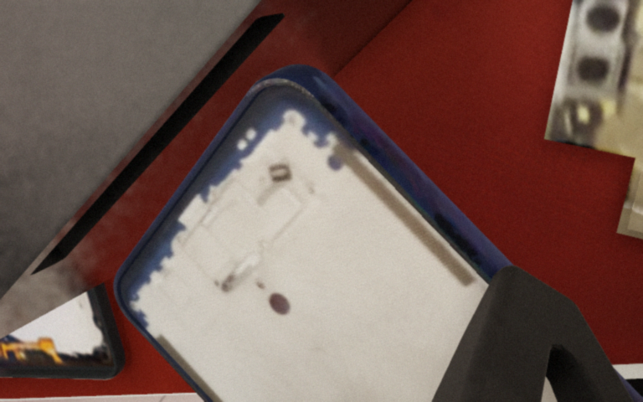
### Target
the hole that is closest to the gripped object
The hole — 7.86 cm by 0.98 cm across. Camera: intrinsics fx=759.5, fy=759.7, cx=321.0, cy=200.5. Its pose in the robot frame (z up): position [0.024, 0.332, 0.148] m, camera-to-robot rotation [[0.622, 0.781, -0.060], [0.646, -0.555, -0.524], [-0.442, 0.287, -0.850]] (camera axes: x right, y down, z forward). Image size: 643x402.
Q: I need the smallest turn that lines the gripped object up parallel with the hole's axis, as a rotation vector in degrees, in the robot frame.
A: [0, -3, -4]
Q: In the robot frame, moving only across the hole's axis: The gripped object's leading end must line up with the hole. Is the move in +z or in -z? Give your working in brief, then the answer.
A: Move right ≈ -3.5 mm, along [0.00, 0.77, -0.64]
Move away from the camera ≈ -6.3 mm, along [0.00, -0.64, -0.77]
z: -3.5 × -0.64 + -6.3 × -0.77 = 7.1 mm
Answer: +z
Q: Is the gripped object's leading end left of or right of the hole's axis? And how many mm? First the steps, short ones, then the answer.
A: Leading end at (186, 183), hole at (143, 159)
Gap along the axis ≈ 7.1 mm
Pushed straight in, it lands at (163, 155)
Its miss has a component of 18.6 px right
Scale that way ≈ 5.34 px/mm
Offset = 18.6 / 5.34 = 3.5 mm
Answer: right, 3.5 mm
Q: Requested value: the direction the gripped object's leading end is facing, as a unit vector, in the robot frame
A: [-1.00, -0.08, 0.05]
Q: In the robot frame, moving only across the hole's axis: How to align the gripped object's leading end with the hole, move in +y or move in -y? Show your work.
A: Move right ≈ -3.5 mm, along [0.00, 0.77, -0.64]
Move away from the camera ≈ -6.3 mm, along [0.00, -0.64, -0.77]
y: -3.5 × 0.77 + -6.3 × -0.64 = 1.3 mm
Answer: +y
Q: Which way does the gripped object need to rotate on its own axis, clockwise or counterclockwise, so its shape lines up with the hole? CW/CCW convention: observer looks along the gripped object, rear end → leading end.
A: clockwise
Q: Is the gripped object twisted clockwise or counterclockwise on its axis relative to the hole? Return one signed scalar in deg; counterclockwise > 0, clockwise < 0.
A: 7
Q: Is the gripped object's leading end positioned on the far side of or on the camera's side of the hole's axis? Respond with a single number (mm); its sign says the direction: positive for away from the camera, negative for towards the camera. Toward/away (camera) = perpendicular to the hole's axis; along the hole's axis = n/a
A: 6.3
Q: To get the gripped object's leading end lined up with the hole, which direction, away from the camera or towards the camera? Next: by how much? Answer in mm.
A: towards, 6.3 mm
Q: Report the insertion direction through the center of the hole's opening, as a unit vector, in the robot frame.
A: [-1.00, 0.00, 0.00]
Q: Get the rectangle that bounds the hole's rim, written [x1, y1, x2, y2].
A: [28, 12, 288, 276]
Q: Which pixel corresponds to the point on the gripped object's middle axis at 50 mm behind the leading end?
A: (366, 373)
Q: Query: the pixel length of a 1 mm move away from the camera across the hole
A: 1.3
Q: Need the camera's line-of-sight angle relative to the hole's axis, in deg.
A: 76 degrees
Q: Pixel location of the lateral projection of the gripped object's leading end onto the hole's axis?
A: (167, 189)
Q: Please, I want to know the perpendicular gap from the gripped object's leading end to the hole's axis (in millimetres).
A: 7.2 mm
